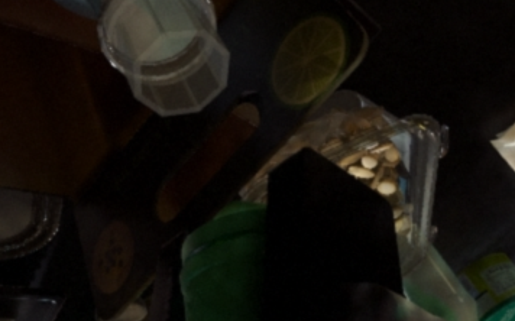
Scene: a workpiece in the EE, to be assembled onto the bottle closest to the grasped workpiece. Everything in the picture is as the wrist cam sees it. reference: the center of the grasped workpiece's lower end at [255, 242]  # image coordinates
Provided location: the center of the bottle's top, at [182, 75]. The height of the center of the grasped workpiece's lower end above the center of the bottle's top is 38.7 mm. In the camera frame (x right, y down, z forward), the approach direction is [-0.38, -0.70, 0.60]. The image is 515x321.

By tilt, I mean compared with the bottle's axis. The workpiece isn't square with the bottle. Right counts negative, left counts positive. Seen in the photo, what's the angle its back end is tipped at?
16.1°
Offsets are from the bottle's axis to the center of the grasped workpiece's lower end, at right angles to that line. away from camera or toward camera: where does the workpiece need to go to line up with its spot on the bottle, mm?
toward camera, 7.8 mm
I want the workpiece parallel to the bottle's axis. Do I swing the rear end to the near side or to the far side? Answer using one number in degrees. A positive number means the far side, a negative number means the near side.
-8.4
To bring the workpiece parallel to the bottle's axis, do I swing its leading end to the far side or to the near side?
Far side
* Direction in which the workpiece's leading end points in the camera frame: [-0.15, -0.87, 0.47]
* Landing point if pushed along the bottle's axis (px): [187, 106]
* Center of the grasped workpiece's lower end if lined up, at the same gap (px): [253, 213]
